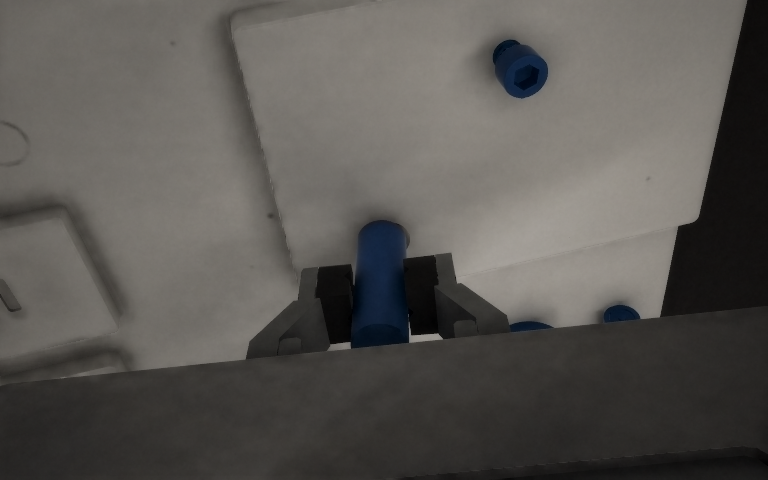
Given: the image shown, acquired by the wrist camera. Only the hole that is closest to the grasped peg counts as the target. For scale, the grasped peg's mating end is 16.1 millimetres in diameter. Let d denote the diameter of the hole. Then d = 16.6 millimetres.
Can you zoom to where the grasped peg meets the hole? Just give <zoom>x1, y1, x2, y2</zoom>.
<zoom>300, 150, 520, 370</zoom>
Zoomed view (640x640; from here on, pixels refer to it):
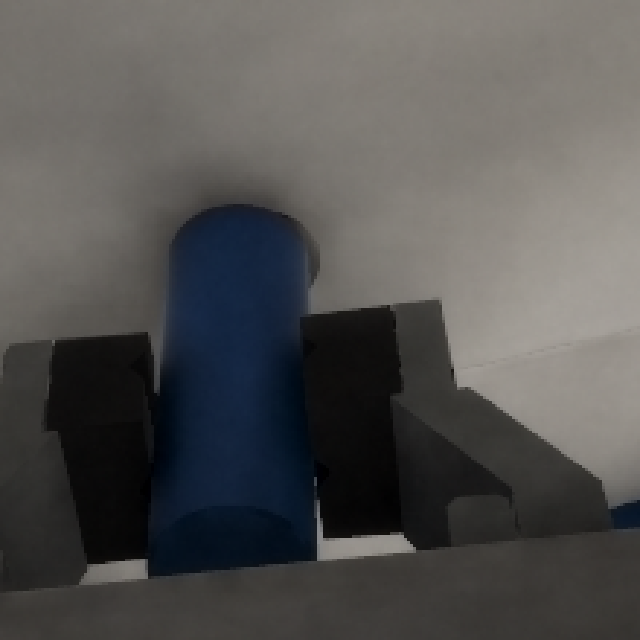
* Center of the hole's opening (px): (249, 270)
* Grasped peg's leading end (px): (238, 259)
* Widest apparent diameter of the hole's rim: 144 px
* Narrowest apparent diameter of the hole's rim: 110 px
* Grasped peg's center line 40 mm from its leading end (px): (234, 497)
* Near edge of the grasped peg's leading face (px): (220, 202)
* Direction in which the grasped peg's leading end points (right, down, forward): [0.01, -0.58, 0.82]
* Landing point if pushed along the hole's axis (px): (232, 241)
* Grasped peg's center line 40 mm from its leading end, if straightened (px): (322, 504)

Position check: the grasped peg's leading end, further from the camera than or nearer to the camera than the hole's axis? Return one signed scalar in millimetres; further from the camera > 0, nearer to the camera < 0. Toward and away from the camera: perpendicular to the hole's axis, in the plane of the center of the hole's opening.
-5.0

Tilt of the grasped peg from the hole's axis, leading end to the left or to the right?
Right

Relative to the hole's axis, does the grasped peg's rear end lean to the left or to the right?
Left

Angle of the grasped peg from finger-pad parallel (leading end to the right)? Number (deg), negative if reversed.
1.6

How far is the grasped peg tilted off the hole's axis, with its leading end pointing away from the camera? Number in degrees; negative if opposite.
5.8

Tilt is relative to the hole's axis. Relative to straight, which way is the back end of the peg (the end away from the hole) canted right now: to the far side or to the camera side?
Camera side
